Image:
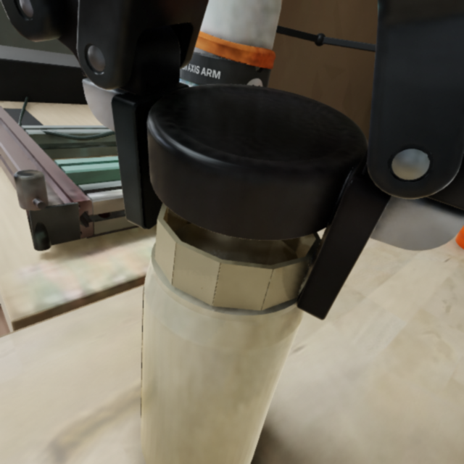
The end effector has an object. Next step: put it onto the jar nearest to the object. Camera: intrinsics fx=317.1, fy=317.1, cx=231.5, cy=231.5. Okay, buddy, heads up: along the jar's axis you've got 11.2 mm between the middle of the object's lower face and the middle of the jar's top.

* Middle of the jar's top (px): (240,219)
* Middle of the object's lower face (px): (249,177)
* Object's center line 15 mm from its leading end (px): (260,118)
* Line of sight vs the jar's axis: 63°
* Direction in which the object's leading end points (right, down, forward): [-0.12, 0.76, 0.64]
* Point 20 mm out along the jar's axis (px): (255,144)
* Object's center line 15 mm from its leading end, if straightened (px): (262,115)
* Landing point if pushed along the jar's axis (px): (241,216)
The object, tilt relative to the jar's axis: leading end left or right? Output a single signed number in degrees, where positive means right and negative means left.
1
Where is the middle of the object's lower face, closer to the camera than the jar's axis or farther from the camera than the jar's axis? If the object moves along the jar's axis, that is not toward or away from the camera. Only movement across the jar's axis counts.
Farther
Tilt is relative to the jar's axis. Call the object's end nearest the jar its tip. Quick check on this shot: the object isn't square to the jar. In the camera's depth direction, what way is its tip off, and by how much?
Away from the camera, 11°
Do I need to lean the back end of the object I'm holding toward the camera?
No.
